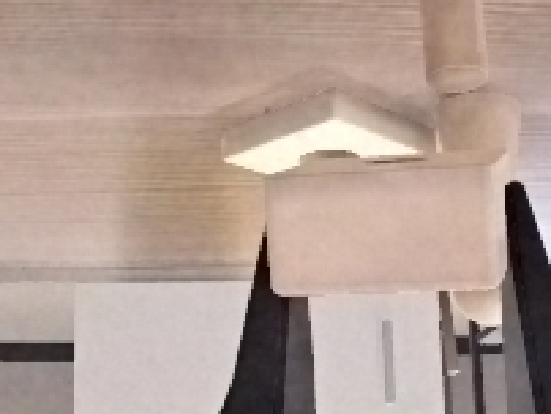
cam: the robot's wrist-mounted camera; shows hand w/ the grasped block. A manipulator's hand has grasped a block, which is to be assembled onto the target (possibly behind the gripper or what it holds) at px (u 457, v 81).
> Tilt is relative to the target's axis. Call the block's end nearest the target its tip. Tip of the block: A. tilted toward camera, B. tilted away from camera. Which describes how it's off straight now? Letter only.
A
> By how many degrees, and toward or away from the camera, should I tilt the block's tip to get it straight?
23 degrees, away from the camera.
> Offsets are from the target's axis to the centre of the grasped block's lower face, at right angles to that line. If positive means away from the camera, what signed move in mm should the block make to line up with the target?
-4.7 mm
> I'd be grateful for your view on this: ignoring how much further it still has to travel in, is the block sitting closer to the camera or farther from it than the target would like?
farther
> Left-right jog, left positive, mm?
-9.4 mm
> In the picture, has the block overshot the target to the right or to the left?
It has overshot to the left.
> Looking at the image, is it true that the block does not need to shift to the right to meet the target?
No
